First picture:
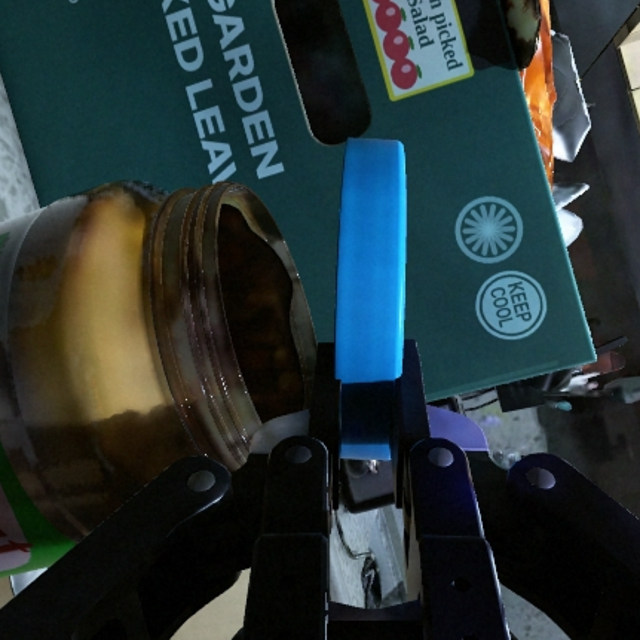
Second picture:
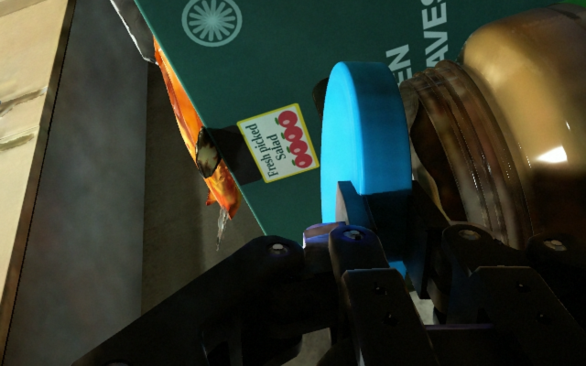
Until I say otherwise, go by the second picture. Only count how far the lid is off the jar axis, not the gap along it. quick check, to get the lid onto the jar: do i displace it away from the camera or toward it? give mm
toward the camera, 7.6 mm
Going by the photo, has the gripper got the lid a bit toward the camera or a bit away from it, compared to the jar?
A bit away from the camera, 7.6 mm.
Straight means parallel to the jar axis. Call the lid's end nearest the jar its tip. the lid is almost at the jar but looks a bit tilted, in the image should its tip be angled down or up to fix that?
its tip should be angled up.
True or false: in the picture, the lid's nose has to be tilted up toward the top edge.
True
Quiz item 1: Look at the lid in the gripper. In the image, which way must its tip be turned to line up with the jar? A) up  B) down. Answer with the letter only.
A
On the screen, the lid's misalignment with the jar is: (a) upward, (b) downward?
(a) upward
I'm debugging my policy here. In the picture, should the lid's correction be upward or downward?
Downward
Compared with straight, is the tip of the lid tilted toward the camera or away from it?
The tip is tilted 10° away from the camera.
